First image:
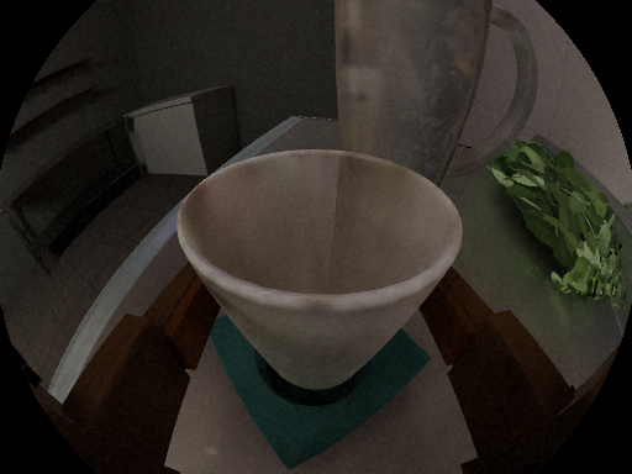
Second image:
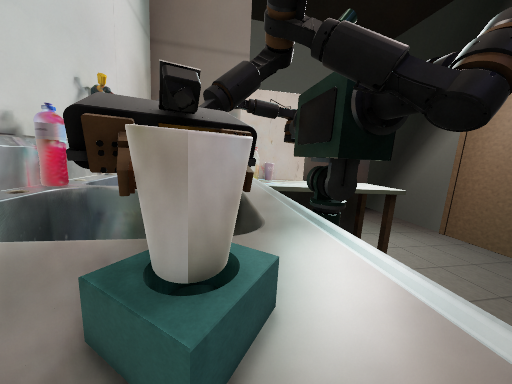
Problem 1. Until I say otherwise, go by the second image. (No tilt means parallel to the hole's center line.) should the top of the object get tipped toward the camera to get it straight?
no

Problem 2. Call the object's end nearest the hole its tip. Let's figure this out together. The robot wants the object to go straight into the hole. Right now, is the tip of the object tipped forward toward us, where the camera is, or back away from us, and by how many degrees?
Back away from us, 6 degrees.

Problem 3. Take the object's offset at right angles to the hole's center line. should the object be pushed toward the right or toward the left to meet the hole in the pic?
toward the right

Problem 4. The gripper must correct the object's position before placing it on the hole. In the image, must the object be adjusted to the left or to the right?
To the right

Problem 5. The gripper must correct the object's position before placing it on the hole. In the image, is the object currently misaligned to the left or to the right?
To the left
